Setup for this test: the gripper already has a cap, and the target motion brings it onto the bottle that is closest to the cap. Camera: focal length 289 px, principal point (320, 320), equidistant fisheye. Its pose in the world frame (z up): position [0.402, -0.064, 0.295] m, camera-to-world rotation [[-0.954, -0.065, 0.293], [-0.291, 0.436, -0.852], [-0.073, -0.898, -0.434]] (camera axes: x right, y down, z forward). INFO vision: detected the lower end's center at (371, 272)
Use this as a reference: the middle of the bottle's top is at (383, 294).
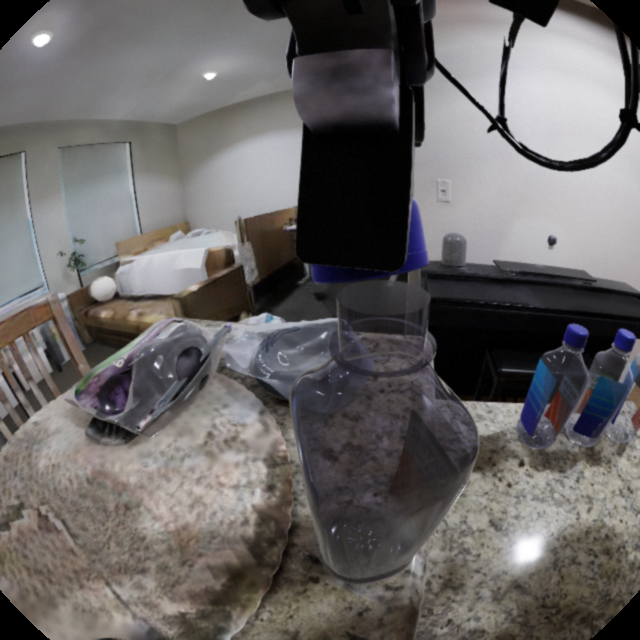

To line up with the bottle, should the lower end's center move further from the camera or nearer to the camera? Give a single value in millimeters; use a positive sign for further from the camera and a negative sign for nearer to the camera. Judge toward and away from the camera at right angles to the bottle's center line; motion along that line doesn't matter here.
-0.2
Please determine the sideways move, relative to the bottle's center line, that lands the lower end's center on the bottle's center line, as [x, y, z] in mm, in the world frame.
[-3.3, -0.2, 0.0]
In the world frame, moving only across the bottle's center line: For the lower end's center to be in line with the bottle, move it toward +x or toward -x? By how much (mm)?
3.3 mm -x
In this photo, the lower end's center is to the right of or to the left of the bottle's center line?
Left
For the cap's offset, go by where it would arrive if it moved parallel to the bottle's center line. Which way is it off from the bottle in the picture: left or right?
Left
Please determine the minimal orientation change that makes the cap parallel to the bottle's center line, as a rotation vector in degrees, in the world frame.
[-10, -10, 0]
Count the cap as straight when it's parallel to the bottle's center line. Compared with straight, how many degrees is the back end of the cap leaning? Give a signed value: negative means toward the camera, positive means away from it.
+11°
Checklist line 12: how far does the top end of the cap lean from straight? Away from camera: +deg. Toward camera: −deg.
11°
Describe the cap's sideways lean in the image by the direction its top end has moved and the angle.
Left, 9°
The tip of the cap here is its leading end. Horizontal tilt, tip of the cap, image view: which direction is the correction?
Left
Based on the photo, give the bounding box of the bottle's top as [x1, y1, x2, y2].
[336, 280, 430, 315]
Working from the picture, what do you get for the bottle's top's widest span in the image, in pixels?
94
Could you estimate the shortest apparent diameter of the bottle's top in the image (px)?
35
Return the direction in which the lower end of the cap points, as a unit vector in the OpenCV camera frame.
[0.19, 0.96, 0.23]
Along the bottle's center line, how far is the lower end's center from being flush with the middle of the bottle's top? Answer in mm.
6.3 mm
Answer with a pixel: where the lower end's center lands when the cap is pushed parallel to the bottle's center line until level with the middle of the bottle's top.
(371, 294)
